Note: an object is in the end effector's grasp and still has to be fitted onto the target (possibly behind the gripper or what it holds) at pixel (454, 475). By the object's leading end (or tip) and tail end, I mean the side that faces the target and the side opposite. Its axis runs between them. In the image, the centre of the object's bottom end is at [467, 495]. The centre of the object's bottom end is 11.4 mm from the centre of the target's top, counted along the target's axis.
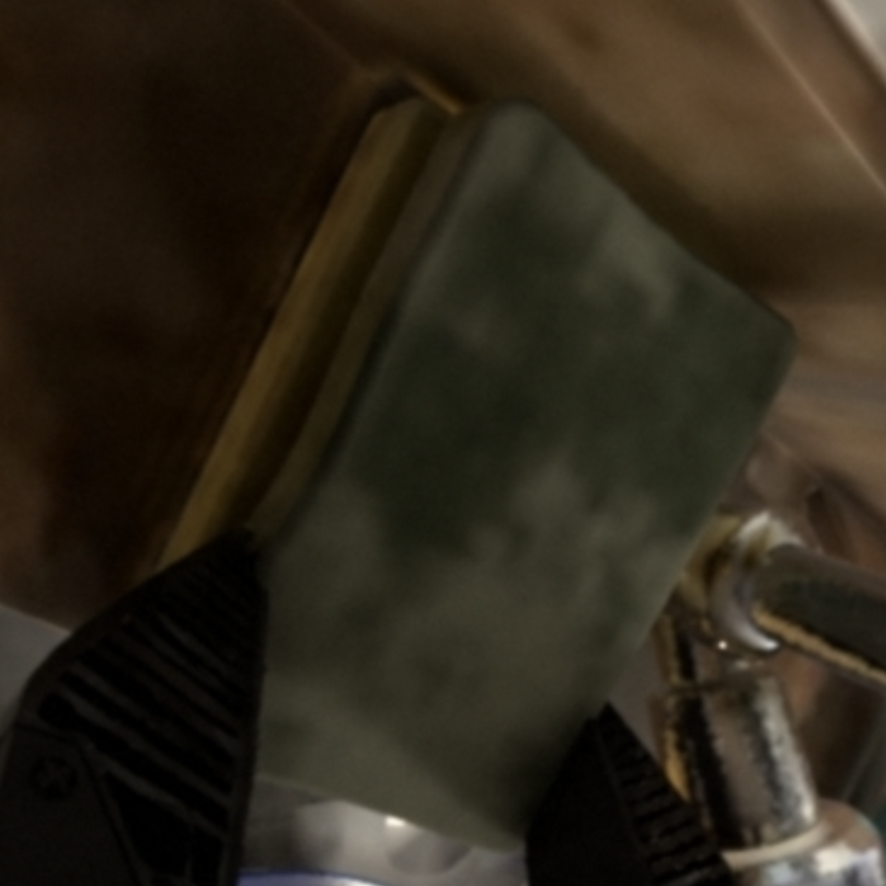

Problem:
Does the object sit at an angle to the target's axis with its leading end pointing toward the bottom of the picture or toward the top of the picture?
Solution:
Up
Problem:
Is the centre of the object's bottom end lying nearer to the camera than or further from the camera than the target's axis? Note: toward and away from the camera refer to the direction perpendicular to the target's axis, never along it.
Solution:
Nearer
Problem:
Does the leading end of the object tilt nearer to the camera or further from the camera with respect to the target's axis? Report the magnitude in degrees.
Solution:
3° further
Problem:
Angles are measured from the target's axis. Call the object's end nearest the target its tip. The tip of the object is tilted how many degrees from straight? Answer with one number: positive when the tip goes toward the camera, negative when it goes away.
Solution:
-3°
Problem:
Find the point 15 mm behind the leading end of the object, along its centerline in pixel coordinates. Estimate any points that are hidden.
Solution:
[506, 519]
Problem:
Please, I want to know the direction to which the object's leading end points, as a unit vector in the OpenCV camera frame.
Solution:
[-0.43, -0.29, 0.86]
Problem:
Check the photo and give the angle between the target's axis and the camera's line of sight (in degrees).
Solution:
30
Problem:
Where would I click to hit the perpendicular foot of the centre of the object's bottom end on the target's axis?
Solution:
[485, 486]
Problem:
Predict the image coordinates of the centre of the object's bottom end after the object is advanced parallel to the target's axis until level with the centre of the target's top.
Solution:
[437, 484]
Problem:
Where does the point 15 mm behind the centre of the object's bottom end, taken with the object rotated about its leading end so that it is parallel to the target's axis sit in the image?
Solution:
[513, 511]
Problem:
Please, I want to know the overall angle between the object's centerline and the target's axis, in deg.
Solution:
7
